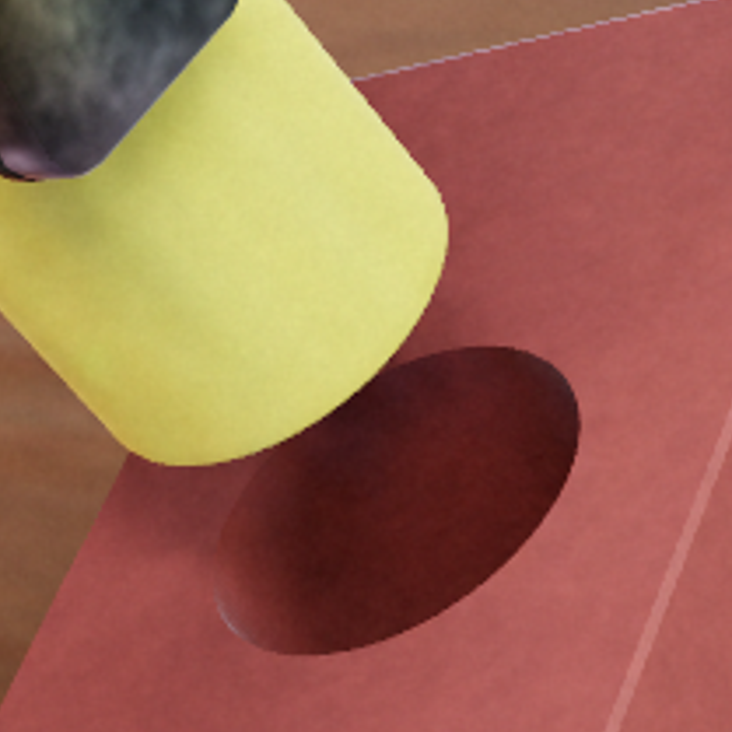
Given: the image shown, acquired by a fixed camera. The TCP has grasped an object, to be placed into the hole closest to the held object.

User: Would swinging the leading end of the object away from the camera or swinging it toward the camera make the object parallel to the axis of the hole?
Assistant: Toward

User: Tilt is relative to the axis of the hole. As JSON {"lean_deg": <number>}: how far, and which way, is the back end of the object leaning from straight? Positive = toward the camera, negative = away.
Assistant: {"lean_deg": 3}

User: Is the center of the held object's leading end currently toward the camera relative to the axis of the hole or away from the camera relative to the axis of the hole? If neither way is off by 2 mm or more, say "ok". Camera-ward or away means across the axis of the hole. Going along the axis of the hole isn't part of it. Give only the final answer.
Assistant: Away
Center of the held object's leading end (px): (271, 310)
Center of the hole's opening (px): (390, 497)
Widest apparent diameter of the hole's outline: 418 px
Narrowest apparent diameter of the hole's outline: 235 px
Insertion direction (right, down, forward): [0.61, 0.69, 0.39]
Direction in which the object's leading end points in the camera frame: [0.64, 0.63, 0.44]
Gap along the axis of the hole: 17.6 mm
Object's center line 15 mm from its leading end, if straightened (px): (161, 168)
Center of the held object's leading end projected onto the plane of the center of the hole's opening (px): (394, 469)
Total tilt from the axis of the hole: 4 degrees
